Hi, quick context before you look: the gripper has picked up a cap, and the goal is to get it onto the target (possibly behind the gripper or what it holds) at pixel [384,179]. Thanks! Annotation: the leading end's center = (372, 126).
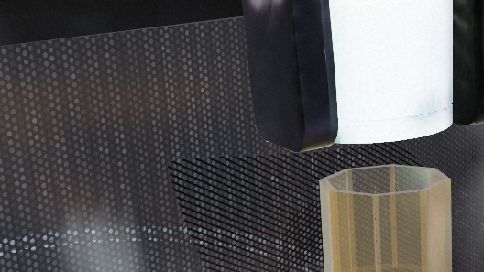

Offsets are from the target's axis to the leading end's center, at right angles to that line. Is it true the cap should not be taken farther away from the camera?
Yes
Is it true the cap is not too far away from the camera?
No
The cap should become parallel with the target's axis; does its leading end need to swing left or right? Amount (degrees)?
0.5 deg left
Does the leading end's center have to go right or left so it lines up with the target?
right
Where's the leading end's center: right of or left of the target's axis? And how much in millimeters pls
2.0 mm left
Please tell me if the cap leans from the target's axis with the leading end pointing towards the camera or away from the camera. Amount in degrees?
0.9 deg away
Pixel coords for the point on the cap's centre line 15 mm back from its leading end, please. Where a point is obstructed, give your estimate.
(368, 47)
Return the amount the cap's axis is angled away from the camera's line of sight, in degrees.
78.5
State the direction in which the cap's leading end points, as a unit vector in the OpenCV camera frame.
[0.07, 0.94, 0.33]
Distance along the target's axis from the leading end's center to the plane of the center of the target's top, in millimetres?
9.8 mm
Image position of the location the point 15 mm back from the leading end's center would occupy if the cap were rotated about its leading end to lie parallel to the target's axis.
(369, 46)
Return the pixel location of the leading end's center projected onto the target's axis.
(382, 128)
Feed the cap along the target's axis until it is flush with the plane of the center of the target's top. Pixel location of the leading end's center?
(374, 176)
